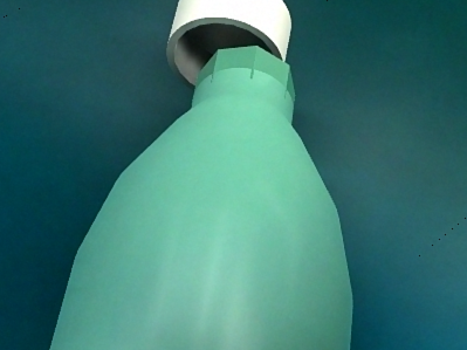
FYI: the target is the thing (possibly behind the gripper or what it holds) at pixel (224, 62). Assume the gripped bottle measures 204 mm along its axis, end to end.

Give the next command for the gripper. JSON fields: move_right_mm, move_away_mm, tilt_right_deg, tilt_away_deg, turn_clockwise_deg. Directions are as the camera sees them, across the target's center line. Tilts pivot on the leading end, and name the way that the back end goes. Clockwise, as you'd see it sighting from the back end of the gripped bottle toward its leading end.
{"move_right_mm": -6.7, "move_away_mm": 0.2, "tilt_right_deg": -1, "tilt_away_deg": 7, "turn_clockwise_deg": 0}
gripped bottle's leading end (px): (246, 84)
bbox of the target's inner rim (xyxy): [173, 23, 275, 96]
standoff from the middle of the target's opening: 5.5 mm
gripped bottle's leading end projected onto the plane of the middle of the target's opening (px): (250, 67)
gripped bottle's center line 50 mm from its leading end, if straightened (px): (210, 256)
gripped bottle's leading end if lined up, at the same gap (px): (220, 79)
